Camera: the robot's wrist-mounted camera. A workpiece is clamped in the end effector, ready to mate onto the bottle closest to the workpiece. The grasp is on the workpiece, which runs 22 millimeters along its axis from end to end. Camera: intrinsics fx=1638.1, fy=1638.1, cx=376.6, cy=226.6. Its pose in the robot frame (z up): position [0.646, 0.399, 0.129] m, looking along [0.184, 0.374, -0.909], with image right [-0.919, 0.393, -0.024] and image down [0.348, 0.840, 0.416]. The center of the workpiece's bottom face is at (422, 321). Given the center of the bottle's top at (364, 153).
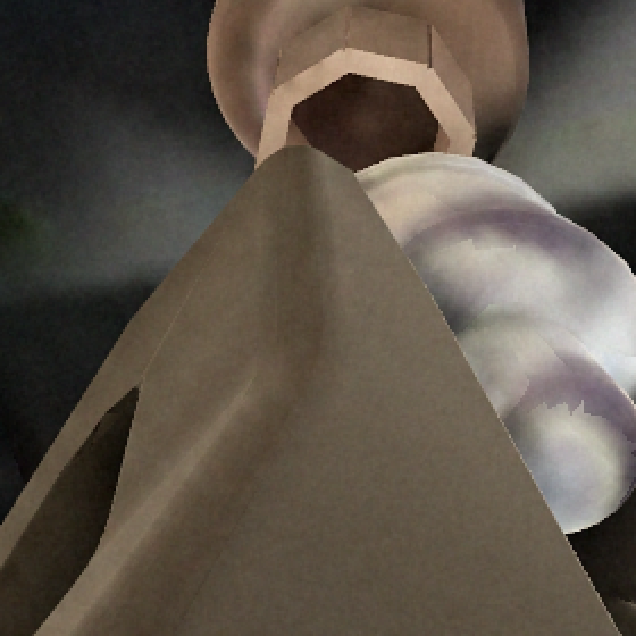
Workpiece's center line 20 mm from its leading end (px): (558, 450)
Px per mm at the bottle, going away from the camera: 16.2
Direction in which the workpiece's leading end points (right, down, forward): [-0.23, -0.19, 0.95]
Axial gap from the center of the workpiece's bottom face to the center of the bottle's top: 15 mm
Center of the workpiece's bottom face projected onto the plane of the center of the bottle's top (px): (422, 198)
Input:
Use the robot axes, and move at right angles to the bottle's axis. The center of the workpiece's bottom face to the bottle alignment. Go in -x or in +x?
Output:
+x
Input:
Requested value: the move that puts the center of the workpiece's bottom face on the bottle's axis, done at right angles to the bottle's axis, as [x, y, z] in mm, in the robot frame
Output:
[2.0, -3.9, 0.0]
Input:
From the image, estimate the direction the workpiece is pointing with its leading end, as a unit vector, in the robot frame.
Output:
[0.32, 0.11, -0.94]
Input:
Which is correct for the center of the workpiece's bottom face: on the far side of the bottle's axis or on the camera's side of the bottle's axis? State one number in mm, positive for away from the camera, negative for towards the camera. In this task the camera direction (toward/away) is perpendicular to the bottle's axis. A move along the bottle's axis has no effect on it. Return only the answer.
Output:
+3
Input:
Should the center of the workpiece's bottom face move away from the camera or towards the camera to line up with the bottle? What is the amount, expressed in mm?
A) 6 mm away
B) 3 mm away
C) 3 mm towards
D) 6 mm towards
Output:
C
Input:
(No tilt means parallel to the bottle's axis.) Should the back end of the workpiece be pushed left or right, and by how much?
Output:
Left, 14.3°
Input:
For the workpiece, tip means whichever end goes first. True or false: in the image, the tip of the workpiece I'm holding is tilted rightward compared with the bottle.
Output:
False
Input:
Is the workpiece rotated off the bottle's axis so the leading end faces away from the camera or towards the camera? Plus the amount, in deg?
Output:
Away, 13.9°
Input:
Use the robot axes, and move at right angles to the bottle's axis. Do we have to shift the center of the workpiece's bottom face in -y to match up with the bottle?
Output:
Yes
